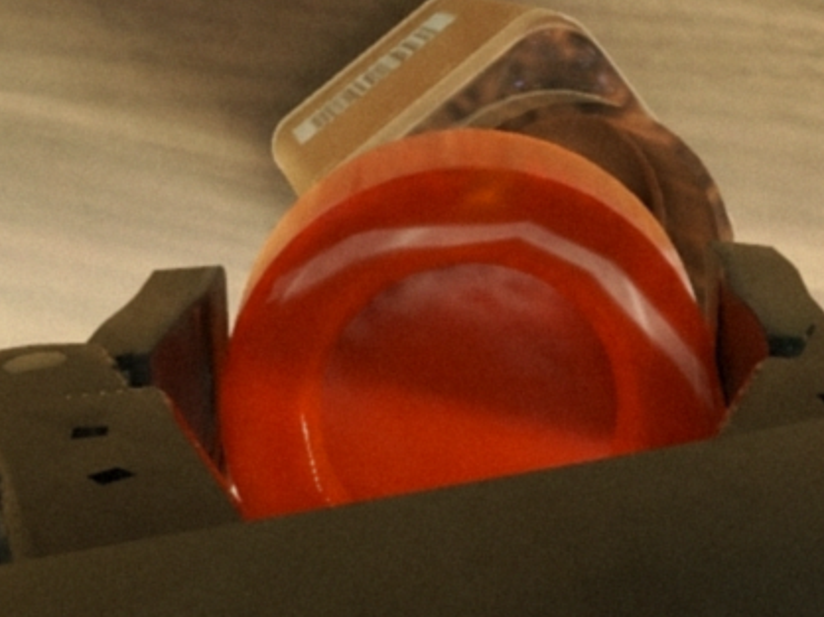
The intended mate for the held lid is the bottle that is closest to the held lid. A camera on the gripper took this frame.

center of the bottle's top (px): x=577, y=262
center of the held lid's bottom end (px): x=467, y=357
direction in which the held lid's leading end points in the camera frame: [0.00, -0.15, 0.99]
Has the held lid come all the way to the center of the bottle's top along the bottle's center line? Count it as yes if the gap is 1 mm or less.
no
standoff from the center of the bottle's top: 33 mm
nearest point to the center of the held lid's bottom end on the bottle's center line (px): x=657, y=326
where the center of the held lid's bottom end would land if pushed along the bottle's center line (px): x=415, y=288
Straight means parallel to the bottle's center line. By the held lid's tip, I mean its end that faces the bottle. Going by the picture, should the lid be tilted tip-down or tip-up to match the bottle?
tip-down
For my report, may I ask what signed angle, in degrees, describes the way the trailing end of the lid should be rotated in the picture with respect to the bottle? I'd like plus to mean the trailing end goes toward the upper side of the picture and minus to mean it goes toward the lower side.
+4°
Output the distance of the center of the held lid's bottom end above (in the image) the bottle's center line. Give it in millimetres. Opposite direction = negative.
-2
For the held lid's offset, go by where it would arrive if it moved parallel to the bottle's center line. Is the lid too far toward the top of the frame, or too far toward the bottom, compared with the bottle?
Too far toward the bottom
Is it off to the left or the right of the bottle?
left
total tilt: 10 degrees
